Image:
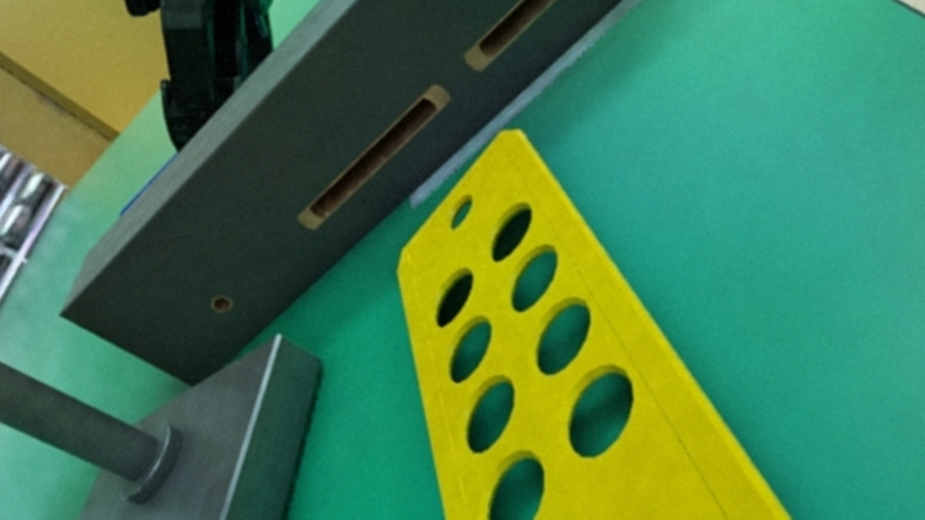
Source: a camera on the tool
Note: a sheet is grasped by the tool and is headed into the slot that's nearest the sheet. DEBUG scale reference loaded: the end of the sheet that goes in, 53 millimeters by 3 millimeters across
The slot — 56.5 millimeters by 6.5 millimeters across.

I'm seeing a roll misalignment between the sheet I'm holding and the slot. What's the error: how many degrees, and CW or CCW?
6° CCW
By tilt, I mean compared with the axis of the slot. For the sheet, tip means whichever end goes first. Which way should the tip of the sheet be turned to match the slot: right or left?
Right
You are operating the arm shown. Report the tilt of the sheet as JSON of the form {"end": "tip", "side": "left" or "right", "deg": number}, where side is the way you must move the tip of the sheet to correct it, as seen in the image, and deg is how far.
{"end": "tip", "side": "right", "deg": 3}
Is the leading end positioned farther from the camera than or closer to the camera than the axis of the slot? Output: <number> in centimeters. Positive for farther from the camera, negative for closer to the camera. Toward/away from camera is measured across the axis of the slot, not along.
-0.82
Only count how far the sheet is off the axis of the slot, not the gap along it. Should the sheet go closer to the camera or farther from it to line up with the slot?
Farther
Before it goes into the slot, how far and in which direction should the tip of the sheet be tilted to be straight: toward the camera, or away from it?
7° toward the camera
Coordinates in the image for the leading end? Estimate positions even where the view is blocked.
(453, 193)
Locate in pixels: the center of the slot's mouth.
(371, 160)
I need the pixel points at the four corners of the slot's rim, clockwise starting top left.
(307, 209), (424, 95), (439, 108), (322, 220)
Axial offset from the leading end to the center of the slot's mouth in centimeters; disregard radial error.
3.99 cm
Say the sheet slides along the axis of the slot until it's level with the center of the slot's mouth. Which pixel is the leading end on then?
(439, 129)
